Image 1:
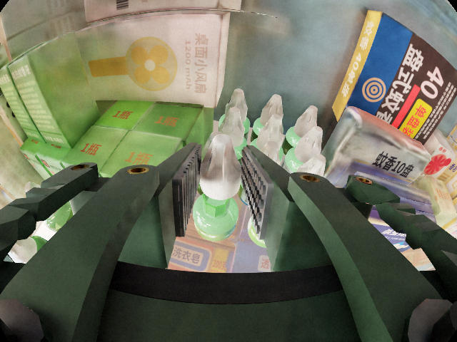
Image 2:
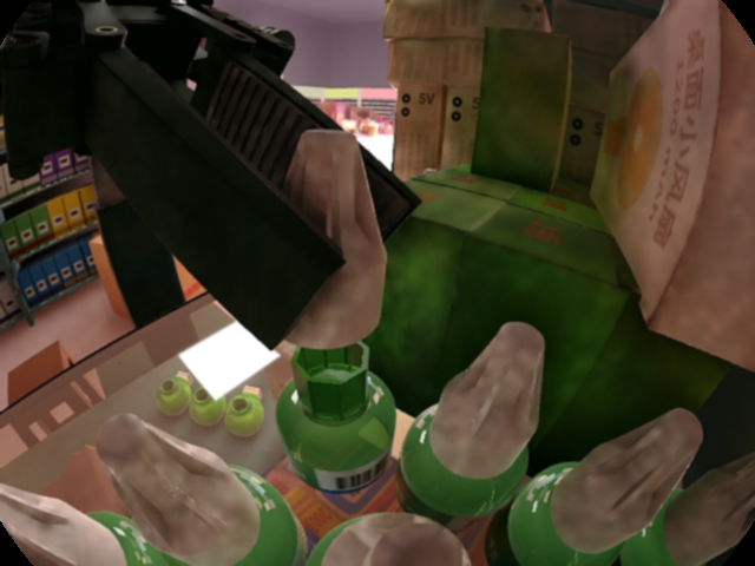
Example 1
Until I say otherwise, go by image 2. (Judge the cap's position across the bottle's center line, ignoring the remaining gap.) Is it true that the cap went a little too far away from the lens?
No
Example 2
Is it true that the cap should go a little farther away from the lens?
Yes
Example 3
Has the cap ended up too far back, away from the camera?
No
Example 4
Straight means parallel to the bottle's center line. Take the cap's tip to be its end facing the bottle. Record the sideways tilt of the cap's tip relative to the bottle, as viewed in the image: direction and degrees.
Left, 3°
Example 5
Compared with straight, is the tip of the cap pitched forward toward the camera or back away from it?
The tip is pitched back away from the camera.
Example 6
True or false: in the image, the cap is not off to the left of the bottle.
False
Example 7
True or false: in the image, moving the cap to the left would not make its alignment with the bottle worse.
False
